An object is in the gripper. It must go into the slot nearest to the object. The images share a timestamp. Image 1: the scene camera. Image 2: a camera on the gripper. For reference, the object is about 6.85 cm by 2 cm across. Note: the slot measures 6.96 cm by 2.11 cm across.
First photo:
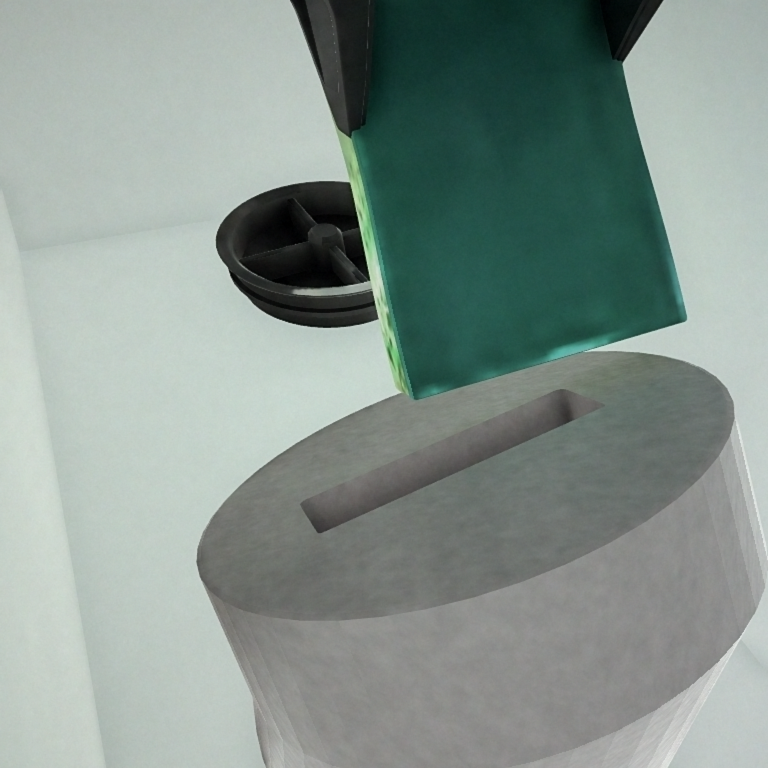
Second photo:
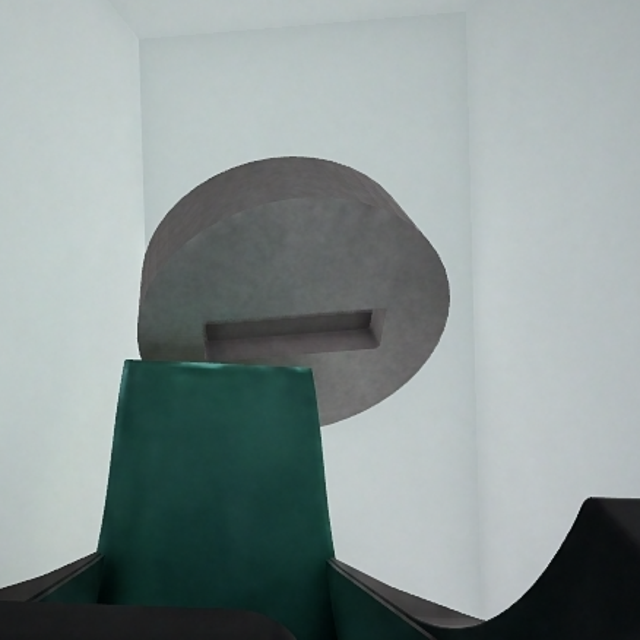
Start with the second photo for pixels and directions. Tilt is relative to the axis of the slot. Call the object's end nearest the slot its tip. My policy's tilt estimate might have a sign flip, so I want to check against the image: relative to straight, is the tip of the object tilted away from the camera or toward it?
The tip is tilted toward the camera.
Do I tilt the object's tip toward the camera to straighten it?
No.
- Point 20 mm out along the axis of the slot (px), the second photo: (306, 376)
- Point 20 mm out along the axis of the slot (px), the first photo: (423, 373)
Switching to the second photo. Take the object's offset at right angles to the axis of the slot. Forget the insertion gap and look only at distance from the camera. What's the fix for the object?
Move it toward the camera.
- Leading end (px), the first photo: (539, 358)
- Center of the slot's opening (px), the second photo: (294, 335)
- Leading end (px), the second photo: (217, 378)
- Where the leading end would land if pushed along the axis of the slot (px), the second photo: (215, 358)
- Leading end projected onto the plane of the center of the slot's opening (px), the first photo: (550, 394)
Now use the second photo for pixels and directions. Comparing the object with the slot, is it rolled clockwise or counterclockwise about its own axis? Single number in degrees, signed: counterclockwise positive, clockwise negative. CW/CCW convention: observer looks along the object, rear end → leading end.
-4.0
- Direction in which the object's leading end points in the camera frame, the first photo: [0.26, 0.96, 0.13]
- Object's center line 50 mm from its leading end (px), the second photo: (214, 525)
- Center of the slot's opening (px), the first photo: (450, 454)
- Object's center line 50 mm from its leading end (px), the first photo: (489, 150)
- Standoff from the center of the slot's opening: 9.6 mm
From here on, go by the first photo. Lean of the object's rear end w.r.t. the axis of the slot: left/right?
Right
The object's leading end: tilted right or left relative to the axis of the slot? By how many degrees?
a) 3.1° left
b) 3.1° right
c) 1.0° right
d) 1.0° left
a
